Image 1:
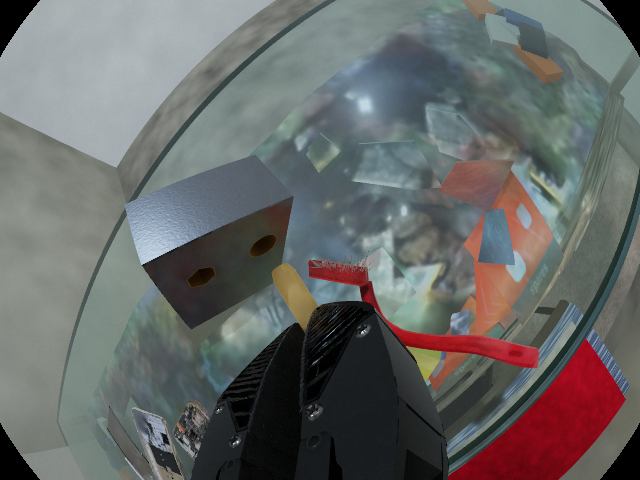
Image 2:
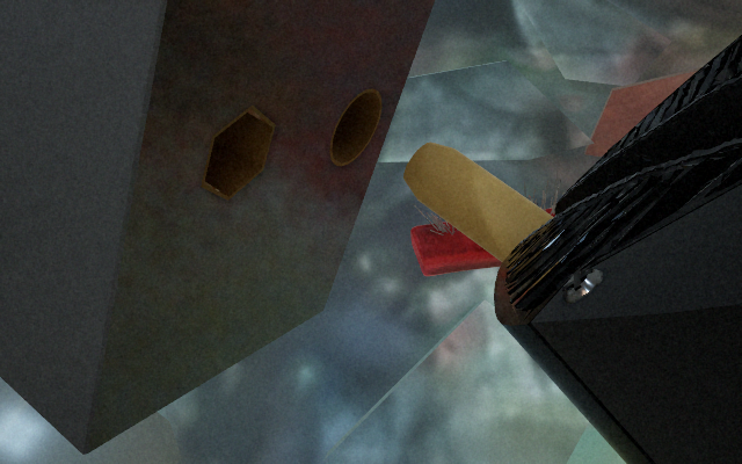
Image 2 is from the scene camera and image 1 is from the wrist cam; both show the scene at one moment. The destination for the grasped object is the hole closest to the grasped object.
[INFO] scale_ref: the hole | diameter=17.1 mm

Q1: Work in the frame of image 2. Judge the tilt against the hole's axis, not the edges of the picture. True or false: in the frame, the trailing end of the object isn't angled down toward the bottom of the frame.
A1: False
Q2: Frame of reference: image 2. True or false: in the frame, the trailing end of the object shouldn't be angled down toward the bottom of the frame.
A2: True
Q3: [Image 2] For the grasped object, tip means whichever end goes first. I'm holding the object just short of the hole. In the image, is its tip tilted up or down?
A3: Up
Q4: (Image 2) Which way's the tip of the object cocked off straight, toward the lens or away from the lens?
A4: Away
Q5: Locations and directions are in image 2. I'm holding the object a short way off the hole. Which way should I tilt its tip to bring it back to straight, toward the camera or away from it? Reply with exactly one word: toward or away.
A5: toward
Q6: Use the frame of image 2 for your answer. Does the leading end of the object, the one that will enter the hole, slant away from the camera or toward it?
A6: away
